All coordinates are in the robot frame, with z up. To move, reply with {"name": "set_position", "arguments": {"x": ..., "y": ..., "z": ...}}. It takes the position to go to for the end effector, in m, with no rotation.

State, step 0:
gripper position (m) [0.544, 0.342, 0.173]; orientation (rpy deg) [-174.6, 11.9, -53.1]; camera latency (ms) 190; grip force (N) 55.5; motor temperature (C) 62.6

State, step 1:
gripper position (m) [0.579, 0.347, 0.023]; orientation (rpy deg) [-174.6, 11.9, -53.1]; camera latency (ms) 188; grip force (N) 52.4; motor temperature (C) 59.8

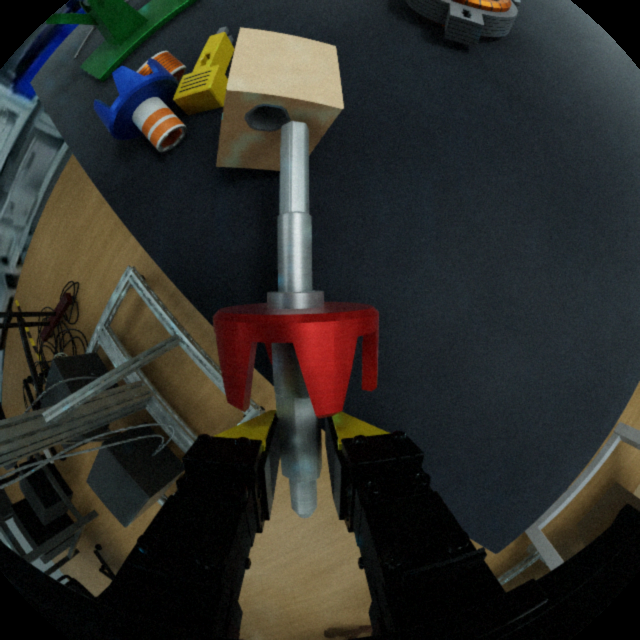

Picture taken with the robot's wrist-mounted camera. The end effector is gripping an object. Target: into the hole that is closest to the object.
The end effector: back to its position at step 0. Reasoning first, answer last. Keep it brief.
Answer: Now at [0.579, 0.347, 0.023]
Move by [-0.035, -0.005, 0.150]
x: 0.579 - 0.035 = 0.544
y: 0.347 - 0.005 = 0.342
z: 0.023 + 0.150 = 0.173
So: {"name": "set_position", "arguments": {"x": 0.544, "y": 0.342, "z": 0.173}}
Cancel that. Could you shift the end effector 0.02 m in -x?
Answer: {"name": "set_position", "arguments": {"x": 0.559, "y": 0.347, "z": 0.023}}
